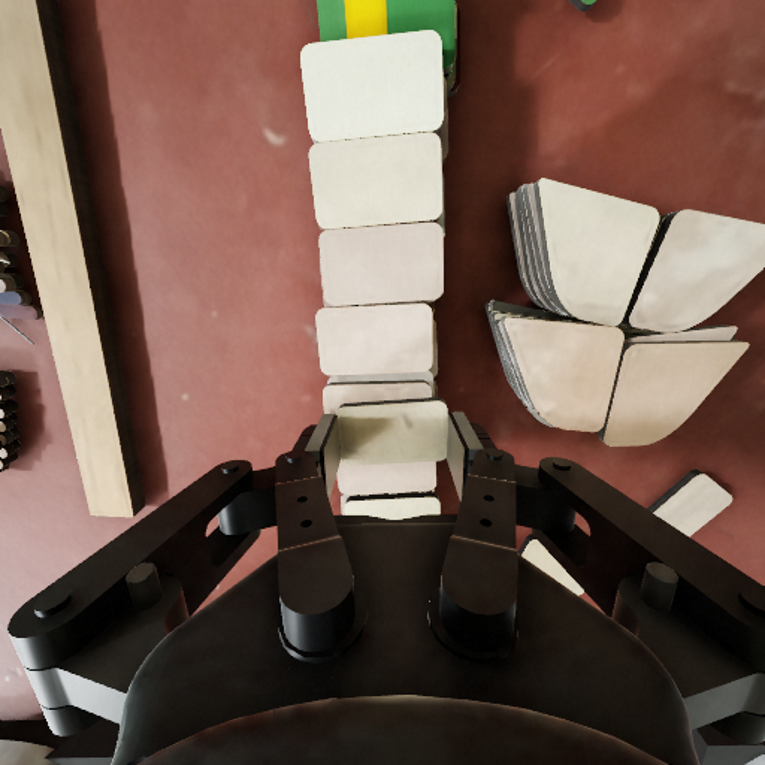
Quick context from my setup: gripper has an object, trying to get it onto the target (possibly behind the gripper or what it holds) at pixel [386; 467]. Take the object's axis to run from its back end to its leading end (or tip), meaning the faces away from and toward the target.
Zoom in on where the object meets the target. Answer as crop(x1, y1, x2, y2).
crop(290, 300, 520, 530)
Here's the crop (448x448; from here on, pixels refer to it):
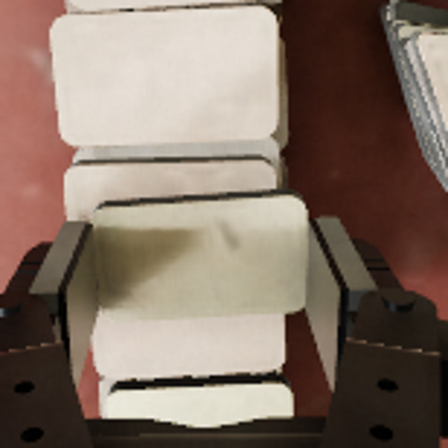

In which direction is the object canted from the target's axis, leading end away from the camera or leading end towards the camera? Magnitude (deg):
Towards, 1.1°

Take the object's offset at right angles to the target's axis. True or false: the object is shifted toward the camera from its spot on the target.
True

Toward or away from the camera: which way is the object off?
Toward the camera

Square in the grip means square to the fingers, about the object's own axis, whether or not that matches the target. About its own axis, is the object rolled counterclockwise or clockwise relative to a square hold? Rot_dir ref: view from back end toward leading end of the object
Counterclockwise

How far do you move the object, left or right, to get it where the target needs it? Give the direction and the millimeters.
3.1 mm left

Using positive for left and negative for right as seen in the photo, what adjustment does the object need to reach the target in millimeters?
+3.1 mm

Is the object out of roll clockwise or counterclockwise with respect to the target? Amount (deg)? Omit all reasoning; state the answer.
0.0°
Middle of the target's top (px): (187, 325)
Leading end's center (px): (200, 252)
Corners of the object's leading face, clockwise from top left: (90, 201), (303, 187), (306, 301), (104, 313)
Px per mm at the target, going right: 4.1
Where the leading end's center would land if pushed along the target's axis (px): (200, 242)
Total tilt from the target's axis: 1.1°
